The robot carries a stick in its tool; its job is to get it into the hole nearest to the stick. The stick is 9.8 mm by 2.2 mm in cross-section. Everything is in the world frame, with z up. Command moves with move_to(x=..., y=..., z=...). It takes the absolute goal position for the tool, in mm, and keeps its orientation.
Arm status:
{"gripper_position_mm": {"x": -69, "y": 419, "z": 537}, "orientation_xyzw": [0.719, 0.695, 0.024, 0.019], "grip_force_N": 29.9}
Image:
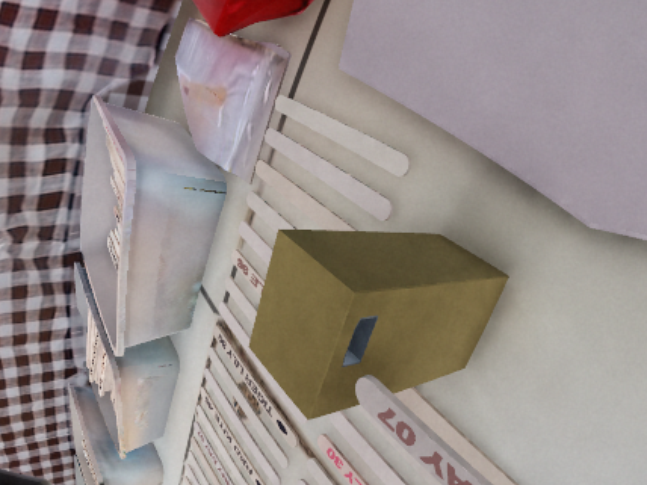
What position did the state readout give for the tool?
{"x": -69, "y": 419, "z": 537}

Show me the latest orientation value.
[0.719, 0.695, 0.024, 0.019]
